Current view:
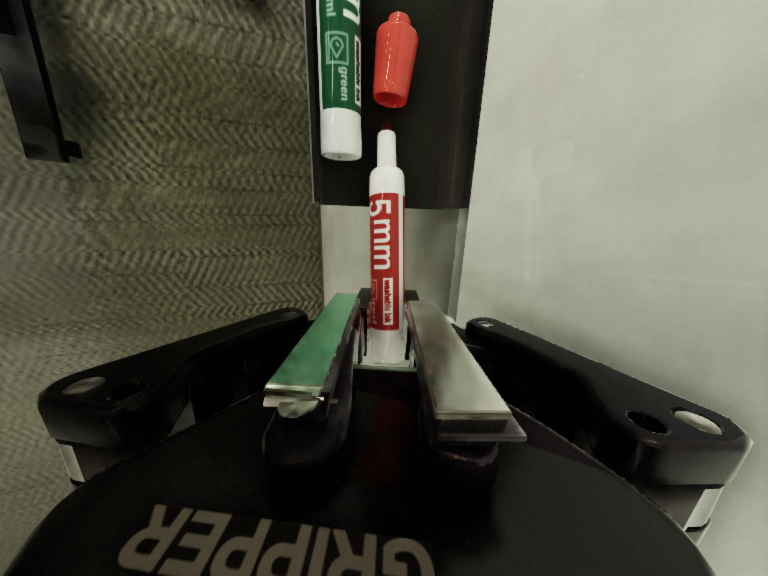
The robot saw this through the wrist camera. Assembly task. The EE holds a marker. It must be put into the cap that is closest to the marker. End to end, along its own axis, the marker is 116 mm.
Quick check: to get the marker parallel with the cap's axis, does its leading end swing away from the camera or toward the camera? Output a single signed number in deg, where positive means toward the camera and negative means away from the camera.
9.7

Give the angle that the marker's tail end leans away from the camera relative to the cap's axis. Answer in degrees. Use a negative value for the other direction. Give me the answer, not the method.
-9.7

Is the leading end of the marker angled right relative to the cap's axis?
no

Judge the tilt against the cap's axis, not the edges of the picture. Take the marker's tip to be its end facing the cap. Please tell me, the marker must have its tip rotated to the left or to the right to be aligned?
To the right.

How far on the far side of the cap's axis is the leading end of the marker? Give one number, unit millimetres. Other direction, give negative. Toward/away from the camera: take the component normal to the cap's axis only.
5

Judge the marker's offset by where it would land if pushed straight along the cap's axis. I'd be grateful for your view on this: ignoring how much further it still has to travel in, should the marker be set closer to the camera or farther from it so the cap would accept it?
closer

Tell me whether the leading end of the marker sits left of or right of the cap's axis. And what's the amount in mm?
0 mm
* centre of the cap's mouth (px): (389, 100)
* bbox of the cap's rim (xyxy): [374, 92, 404, 107]
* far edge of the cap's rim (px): (388, 107)
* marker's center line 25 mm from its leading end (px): (386, 176)
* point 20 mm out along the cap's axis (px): (383, 148)
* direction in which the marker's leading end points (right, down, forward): [-0.01, -1.00, -0.09]
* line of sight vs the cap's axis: 67.6 degrees
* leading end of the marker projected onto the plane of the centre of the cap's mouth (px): (388, 105)
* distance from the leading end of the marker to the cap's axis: 5 mm
